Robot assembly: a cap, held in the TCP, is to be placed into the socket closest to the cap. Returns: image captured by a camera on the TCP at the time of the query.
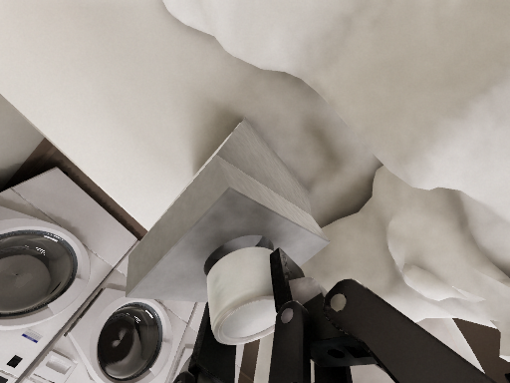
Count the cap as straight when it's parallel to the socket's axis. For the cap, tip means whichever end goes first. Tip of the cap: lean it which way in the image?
Left
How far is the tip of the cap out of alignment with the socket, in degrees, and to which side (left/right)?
4.3 degrees, right
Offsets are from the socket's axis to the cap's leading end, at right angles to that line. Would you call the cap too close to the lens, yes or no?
Yes
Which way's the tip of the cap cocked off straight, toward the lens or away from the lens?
Away
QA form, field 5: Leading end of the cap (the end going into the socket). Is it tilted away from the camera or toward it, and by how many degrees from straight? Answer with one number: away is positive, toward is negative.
6.6°
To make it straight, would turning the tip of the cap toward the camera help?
Yes
